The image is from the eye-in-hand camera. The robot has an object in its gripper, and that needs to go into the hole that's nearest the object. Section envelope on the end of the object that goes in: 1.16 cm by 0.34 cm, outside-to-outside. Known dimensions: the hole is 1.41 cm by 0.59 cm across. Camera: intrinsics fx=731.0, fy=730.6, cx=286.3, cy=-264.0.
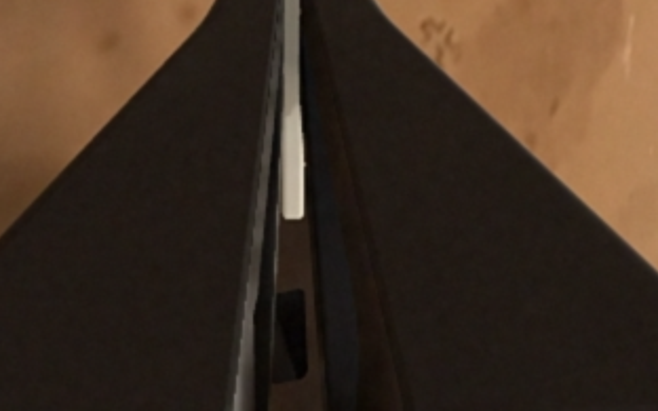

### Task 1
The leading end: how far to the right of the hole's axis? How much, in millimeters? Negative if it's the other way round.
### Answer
7.6
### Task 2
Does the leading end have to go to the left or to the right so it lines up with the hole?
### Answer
left
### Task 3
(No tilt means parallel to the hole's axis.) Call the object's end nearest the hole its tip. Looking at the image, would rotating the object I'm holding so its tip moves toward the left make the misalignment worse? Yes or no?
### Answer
Yes
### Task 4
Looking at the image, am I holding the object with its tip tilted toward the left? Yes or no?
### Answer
Yes
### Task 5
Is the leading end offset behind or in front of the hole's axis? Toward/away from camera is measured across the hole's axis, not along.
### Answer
behind
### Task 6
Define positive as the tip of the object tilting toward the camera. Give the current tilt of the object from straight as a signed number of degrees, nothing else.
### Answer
-9
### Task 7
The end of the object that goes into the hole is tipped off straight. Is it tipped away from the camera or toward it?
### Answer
away
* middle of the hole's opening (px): [288, 333]
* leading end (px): [292, 188]
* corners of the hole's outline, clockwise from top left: [270, 294], [304, 287], [308, 377], [269, 385]
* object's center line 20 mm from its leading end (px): [292, 91]
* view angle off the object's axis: 40°
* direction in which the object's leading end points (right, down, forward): [0.00, 0.95, 0.31]
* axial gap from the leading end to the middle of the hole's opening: 18.1 mm
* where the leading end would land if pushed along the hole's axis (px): [318, 273]
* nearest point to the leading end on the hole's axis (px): [259, 244]
